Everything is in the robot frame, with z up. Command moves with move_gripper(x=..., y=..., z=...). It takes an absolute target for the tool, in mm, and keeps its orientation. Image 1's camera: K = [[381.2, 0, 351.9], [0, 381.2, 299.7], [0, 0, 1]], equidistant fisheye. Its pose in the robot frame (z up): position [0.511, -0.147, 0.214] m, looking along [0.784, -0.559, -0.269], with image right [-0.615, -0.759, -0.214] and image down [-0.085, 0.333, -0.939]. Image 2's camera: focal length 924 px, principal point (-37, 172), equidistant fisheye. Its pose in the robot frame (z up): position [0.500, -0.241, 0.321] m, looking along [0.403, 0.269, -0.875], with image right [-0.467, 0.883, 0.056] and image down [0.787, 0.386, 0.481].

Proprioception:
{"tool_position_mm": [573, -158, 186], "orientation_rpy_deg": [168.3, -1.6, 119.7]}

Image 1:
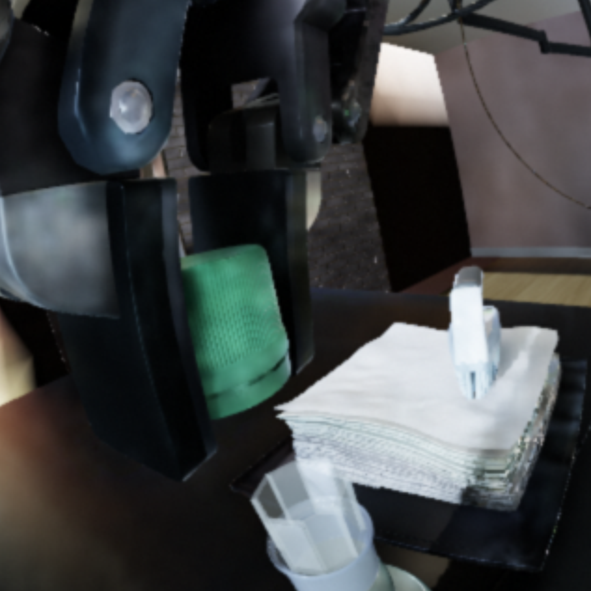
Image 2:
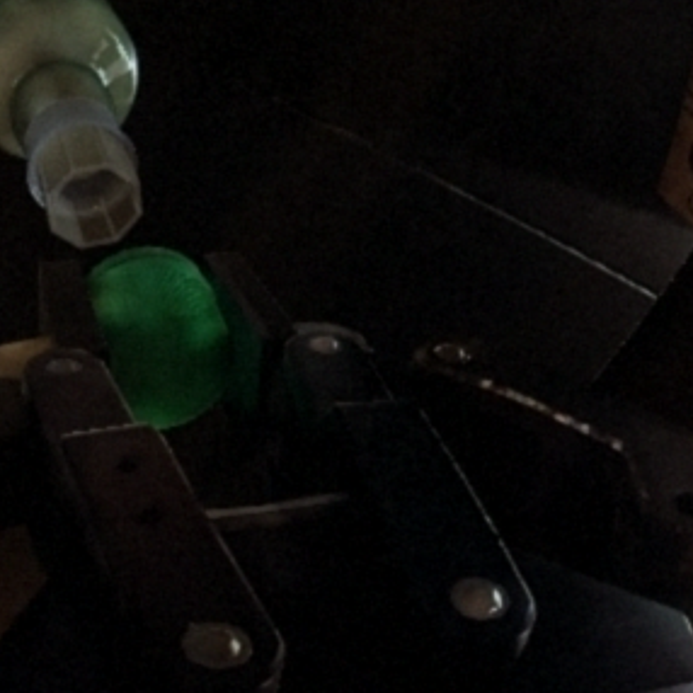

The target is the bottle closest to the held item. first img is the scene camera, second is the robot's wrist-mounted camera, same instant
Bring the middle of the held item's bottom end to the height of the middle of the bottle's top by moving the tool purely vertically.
move_gripper(x=573, y=-158, z=159)
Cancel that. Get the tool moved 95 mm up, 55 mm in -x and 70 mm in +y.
move_gripper(x=518, y=-88, z=281)
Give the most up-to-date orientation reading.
[168.3, -1.6, 119.7]
